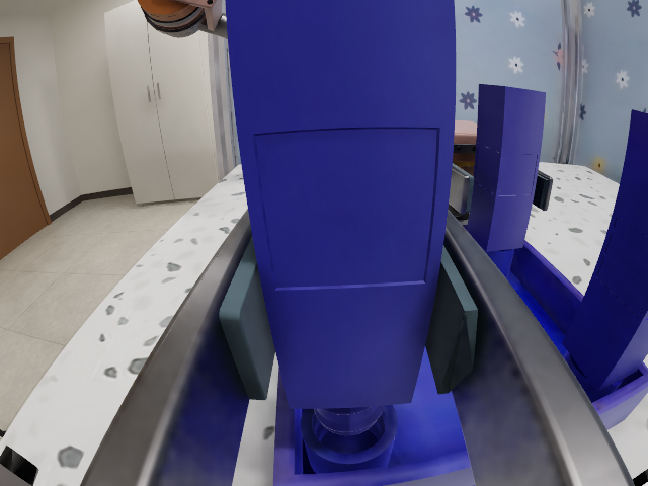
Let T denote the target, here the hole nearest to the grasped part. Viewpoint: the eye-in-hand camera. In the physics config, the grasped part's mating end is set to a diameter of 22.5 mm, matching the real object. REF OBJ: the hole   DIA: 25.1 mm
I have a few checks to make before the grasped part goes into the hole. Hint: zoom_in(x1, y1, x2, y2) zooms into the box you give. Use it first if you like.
zoom_in(120, 106, 500, 486)
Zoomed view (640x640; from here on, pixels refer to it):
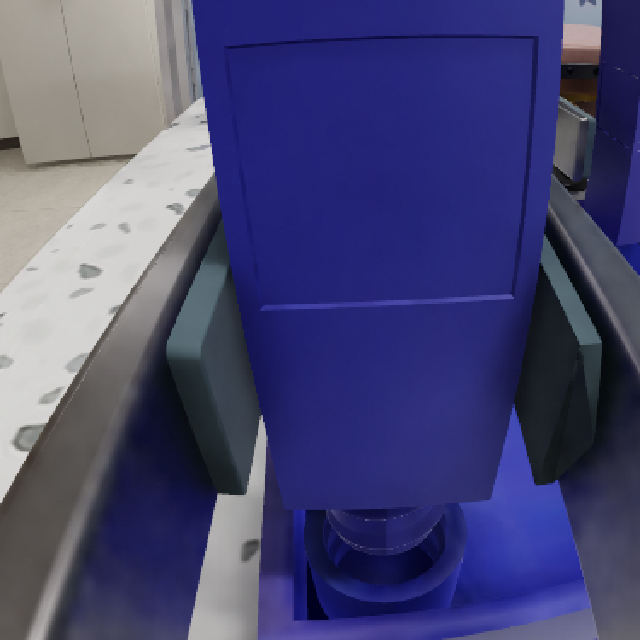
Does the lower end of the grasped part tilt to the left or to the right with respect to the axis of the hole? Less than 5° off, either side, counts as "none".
none
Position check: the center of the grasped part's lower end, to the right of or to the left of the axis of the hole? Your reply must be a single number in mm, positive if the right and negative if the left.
-0.3
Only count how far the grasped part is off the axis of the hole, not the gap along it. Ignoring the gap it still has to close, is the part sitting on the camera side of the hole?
No
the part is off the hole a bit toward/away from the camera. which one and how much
away, 1.8 mm
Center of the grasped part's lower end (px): x=383, y=512
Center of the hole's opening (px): x=385, y=530
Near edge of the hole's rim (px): x=385, y=585
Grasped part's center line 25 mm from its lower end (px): x=383, y=433
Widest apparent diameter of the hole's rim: 126 px
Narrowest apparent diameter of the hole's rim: 104 px
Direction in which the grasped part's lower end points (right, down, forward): [0.05, 0.88, 0.48]
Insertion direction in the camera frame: [0.06, 0.88, 0.47]
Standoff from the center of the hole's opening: 4.5 mm
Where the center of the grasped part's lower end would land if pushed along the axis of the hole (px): x=383, y=523
